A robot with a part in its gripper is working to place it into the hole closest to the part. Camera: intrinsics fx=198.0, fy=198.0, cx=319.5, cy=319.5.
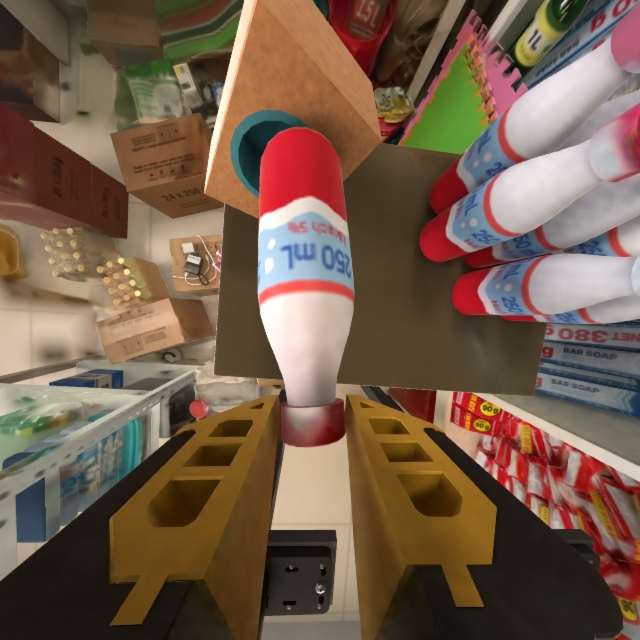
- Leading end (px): (301, 170)
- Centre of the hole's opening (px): (280, 168)
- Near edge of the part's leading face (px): (303, 124)
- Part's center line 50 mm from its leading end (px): (304, 245)
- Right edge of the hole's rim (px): (318, 172)
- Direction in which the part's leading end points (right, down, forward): [-0.06, -0.97, 0.25]
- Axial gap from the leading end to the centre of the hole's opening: 0.78 cm
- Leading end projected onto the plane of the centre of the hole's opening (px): (301, 160)
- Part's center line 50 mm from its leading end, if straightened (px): (303, 243)
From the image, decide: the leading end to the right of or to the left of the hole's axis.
Right
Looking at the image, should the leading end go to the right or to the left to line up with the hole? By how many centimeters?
Left, 1.26 cm
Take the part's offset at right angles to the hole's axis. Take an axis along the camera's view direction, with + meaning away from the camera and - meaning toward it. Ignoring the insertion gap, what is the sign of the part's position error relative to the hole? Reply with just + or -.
-
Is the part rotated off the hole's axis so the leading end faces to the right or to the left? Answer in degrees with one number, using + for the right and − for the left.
-1
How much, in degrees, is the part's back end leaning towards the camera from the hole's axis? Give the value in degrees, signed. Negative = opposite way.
-1
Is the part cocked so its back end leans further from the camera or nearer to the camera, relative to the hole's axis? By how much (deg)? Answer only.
Further, 1°
